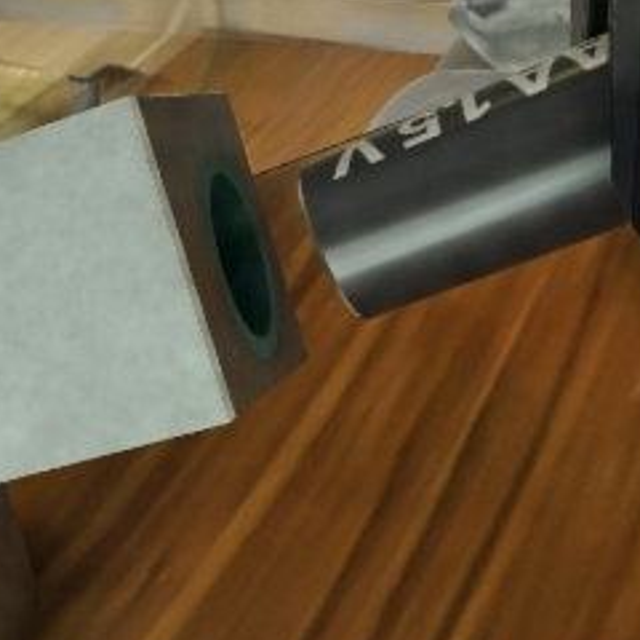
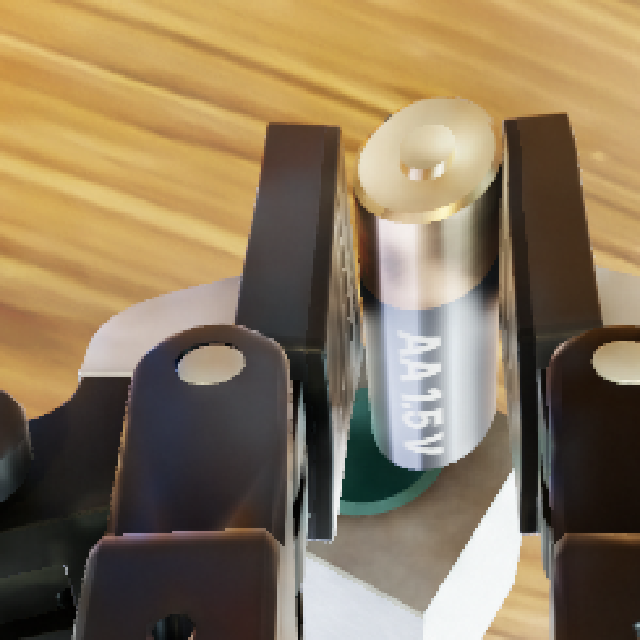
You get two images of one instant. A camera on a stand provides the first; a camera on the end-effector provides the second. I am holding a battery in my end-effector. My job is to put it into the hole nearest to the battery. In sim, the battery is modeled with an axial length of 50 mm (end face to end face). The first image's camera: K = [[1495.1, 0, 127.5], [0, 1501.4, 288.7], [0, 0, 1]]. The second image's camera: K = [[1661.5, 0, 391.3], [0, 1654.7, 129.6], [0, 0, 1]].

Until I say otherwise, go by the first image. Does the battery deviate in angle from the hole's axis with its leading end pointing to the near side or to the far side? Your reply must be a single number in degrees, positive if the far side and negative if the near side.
-1
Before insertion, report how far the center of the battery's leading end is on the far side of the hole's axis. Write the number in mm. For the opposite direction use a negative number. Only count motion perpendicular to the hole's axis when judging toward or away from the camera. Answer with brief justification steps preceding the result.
The first image: leading end at (327, 244), hole at (240, 254)
The second image: leading end at (433, 419), hole at (374, 448)
Let g be the gap along the axis, d the offset away from the first image's camera, and s the offset downward in the first image
s ≈ 1.4 mm
In the first image it looks 7.6 mm out along the axis: 0.96 g + 0.29 d = 7.6
In the second image it looks 6.6 mm across the axis (right is positive): -0.87 d + 0.5 s = 6.6
Solving: g = 10.0 mm, d = -6.8 mm
So: -6.8
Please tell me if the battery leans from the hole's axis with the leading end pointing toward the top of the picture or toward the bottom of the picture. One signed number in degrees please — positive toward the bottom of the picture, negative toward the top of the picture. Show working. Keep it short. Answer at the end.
Leading end at (327, 244)
20 mm back along its center line: (544, 155)
If it were straight, that would be at (551, 177)
The difference has a component of 22.7 px toward the top of the picture
At about 11.94 px/mm, that's 22.7 / 11.94 = 1.9 mm
Its back end leans asin(1.9 / 20) = 5° that way, so its leading end points toward the bottom of the picture
So: +5
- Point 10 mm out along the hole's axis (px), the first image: (339, 224)
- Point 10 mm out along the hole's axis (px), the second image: (377, 401)
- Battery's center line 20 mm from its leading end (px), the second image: (430, 324)
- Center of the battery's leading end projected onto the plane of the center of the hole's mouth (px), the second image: (428, 467)
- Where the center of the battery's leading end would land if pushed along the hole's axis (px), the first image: (224, 275)
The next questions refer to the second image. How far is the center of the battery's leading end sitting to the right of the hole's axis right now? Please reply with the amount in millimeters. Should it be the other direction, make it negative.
+6.7
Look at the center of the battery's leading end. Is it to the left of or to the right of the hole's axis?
Right
